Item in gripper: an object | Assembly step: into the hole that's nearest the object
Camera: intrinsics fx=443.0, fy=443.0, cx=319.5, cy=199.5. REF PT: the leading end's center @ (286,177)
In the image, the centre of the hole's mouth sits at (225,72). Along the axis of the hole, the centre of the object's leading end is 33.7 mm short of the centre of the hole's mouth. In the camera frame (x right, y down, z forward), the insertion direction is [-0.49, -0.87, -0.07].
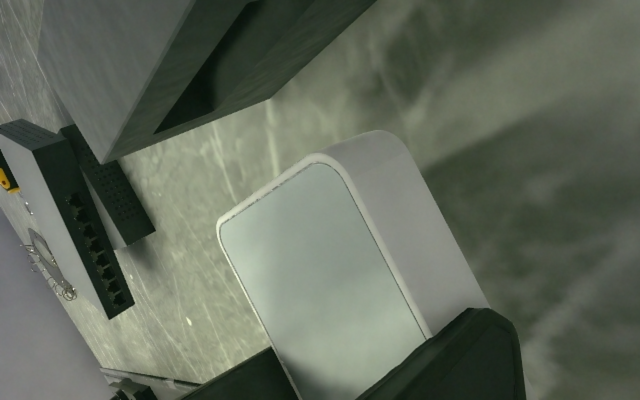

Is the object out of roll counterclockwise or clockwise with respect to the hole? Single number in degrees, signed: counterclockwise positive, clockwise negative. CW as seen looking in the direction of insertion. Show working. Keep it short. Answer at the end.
Across its leading end, its midline runs from (255,191) to (314,165)
Matched to the hole, that would run from (254,191) to (315,165)
So it's rolled about 1° clockwise
Answer: -1

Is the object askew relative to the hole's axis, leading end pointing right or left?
Right

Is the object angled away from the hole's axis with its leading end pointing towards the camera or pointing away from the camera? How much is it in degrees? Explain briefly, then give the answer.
Leading end at (286,177)
50 mm back along its center line: (368,335)
If it were straight, that would be at (372,326)
The difference has a component of 5.7 px towards the camera
At about 1.34 px/mm, that's 5.7 / 1.34 = 4.3 mm
Its back end leans asin(4.3 / 50) = 5° that way, so its leading end points away from the camera
Answer: Away, 5°

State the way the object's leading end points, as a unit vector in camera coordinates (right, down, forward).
[-0.46, -0.89, 0.01]

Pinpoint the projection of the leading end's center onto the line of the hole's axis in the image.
(286,177)

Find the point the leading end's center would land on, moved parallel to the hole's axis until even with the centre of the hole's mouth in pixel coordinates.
(226,72)
